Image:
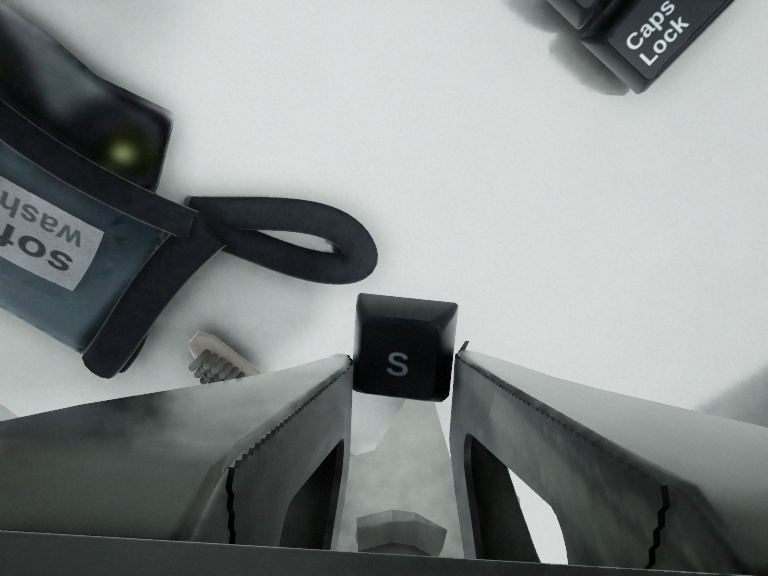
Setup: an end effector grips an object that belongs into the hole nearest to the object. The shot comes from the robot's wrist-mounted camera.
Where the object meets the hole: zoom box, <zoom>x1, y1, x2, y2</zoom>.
<zoom>190, 206, 560, 576</zoom>
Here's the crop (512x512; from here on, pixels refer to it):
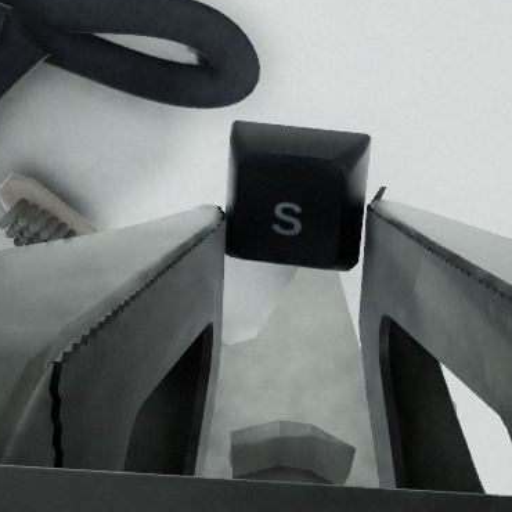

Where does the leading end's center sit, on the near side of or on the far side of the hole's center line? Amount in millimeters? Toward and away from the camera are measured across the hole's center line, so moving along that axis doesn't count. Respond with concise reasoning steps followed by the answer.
Leading end at (287, 266), hole at (289, 457)
Gap along the axis ≈ 34.5 mm
Pushed straight in, it lands at (286, 445)
Its miss has a component of 11.6 px to the far side
Scale that way ≈ 5.79 px/mm
Offset = 11.6 / 5.79 = 2.0 mm
Final answer: 2.0 mm to the far side

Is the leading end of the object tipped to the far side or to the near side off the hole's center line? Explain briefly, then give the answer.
Leading end at (287, 266)
10 mm back along its center line: (293, 193)
If it were straight, that would be at (288, 202)
The difference has a component of 11.5 px to the far side
At about 4.56 px/mm, that's 11.5 / 4.56 = 2.5 mm
Its back end leans asin(2.5 / 10) = 14° that way, so its leading end points to the near side
Final answer: near side

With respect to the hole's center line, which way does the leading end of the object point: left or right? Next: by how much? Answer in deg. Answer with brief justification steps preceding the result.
Leading end at (287, 266)
10 mm back along its center line: (293, 193)
If it were straight, that would be at (288, 202)
The difference has a component of 5.2 px right
At about 8.01 px/mm, that's 5.2 / 8.01 = 0.6 mm
Its back end leans asin(0.6 / 10) = 3° that way, so its leading end points left
Final answer: 3° left

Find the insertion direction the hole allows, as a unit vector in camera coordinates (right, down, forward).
[0.01, 0.88, 0.47]

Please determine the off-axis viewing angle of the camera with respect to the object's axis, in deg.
65

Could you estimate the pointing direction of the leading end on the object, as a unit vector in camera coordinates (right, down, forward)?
[-0.07, 0.97, 0.23]

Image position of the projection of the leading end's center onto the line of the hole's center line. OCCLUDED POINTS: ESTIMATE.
(291, 276)
